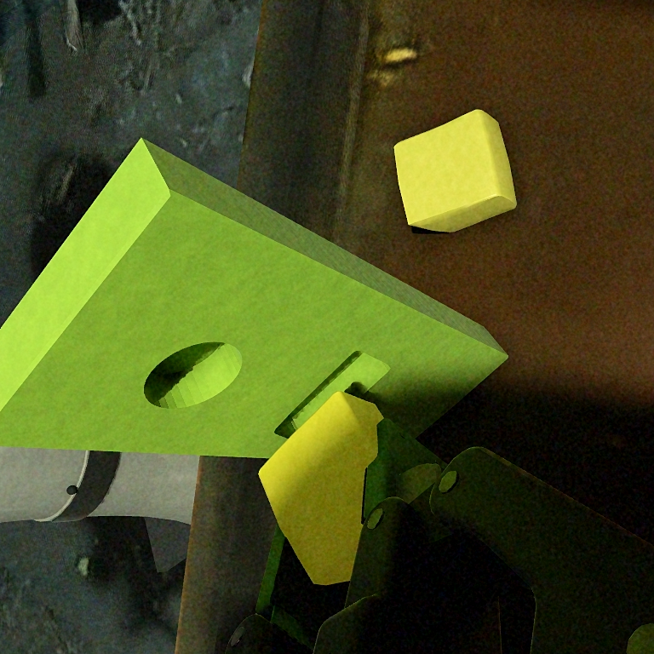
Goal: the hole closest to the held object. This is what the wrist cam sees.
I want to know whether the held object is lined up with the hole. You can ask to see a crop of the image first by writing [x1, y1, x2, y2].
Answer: [150, 300, 430, 580]
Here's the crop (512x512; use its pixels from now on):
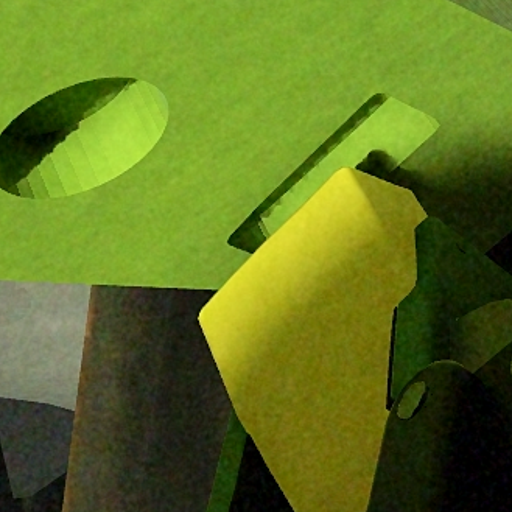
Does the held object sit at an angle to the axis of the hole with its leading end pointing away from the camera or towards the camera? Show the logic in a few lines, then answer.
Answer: If it were straight, the held object would be seen about 67° from end-on
It's seen about 63° from end-on
Its back end leans 67 - 63 = 4° towards the camera, so its leading end points away from the camera
Answer: away
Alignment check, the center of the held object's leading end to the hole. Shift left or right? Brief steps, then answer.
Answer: Leading end at (298, 254), hole at (329, 185)
Gap along the axis ≈ 8.5 mm
Pushed straight in, it lands at (274, 209)
Its miss has a component of 59.8 px left
Scale that way ≈ 6.38 px/mm
Offset = 59.8 / 6.38 = 9.4 mm
Answer: right
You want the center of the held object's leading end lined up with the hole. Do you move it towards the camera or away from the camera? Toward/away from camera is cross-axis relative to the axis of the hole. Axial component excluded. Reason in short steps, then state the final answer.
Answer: Leading end at (298, 254), hole at (329, 185)
Gap along the axis ≈ 8.5 mm
Pushed straight in, it lands at (274, 209)
Its miss has a component of 7.0 px towards the camera
Scale that way ≈ 2.77 px/mm
Offset = 7.0 / 2.77 = 2.5 mm
Answer: away
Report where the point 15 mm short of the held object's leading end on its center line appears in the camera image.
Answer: (344, 336)
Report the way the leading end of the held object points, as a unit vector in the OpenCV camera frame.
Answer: [-0.45, -0.68, 0.58]
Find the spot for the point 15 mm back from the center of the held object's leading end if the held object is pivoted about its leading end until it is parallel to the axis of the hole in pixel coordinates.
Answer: (344, 338)
